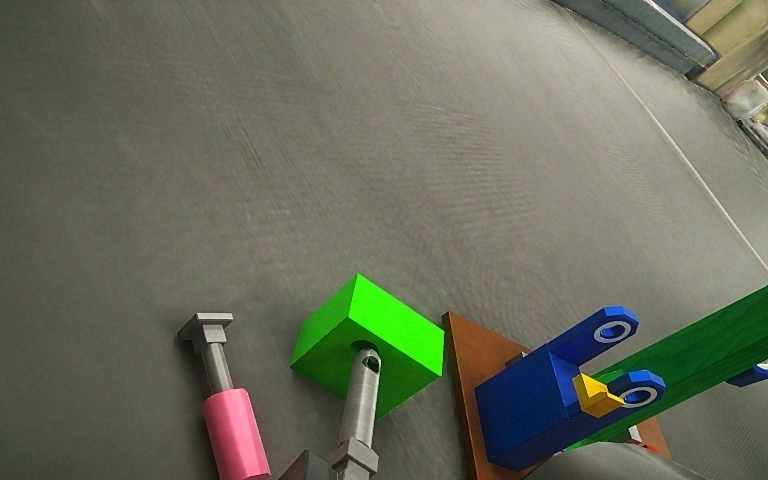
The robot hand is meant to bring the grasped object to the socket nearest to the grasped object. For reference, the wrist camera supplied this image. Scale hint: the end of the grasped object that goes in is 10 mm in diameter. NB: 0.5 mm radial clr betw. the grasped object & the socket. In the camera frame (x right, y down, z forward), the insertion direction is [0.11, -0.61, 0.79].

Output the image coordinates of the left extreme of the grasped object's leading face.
[356, 353]
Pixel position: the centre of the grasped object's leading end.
[367, 355]
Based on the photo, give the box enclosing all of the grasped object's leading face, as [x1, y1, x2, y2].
[356, 346, 379, 364]
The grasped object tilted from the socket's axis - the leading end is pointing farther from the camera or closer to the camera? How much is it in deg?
Farther, 9.5°
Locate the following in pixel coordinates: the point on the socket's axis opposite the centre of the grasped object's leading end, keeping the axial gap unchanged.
[363, 354]
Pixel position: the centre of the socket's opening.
[363, 350]
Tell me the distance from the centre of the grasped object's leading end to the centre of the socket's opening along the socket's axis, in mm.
2 mm
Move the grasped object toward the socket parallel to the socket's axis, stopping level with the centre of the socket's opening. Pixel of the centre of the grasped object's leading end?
[368, 351]
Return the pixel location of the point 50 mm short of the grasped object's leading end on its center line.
[352, 462]
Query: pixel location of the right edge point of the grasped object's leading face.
[379, 357]
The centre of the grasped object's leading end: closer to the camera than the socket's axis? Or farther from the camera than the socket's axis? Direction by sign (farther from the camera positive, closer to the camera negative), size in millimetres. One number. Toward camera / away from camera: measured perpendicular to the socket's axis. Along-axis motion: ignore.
0
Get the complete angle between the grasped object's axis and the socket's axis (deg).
9.5°
